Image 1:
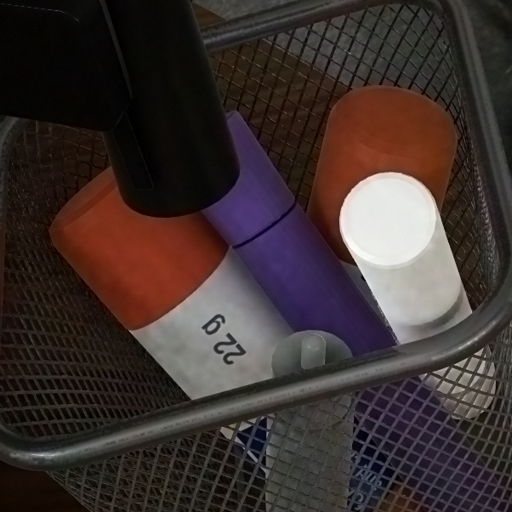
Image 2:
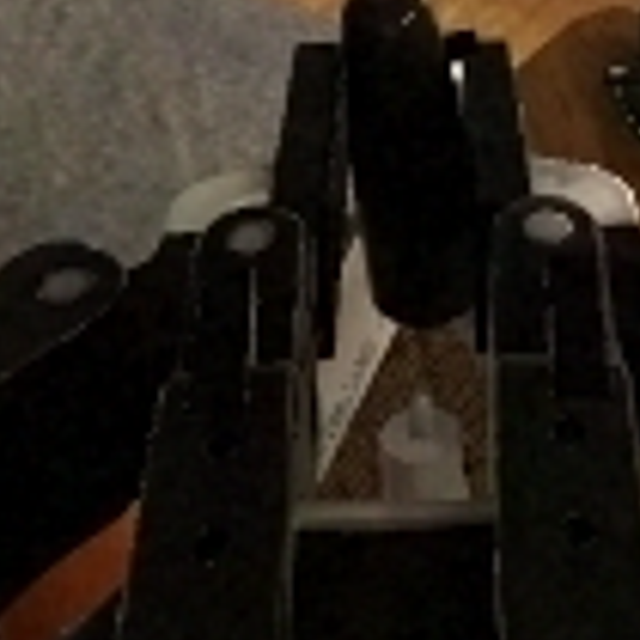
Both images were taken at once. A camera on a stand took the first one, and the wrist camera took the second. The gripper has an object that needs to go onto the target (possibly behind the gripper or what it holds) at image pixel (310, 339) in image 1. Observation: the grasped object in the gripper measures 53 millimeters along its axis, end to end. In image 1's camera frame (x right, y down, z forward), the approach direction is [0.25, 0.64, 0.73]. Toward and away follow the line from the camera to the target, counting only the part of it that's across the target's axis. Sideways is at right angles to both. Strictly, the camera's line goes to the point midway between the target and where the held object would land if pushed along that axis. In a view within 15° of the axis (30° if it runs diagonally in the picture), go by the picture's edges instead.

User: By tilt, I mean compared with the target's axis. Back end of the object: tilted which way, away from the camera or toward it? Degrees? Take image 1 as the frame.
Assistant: Away from the camera, 2.5°
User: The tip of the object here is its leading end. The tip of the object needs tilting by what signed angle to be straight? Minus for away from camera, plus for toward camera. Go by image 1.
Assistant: -2.5°
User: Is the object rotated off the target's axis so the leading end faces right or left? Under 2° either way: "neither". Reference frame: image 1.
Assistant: left
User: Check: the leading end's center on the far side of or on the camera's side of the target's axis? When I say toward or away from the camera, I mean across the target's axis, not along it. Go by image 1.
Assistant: far side
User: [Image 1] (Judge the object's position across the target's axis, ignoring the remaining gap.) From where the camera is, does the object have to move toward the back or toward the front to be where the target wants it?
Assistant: front
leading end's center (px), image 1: (180, 178)
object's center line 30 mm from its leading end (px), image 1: (128, 10)
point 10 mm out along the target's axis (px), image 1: (291, 301)
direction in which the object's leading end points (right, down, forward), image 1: [0.13, 0.72, 0.68]
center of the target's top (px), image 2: (419, 400)
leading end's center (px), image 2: (429, 279)
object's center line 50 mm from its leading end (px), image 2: (385, 5)
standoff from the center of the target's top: 40 mm
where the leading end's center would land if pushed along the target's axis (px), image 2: (426, 443)
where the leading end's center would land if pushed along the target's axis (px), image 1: (266, 340)
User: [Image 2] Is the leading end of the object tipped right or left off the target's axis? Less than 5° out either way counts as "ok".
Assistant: right
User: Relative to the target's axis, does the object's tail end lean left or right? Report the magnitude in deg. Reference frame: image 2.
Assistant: left, 7.7°
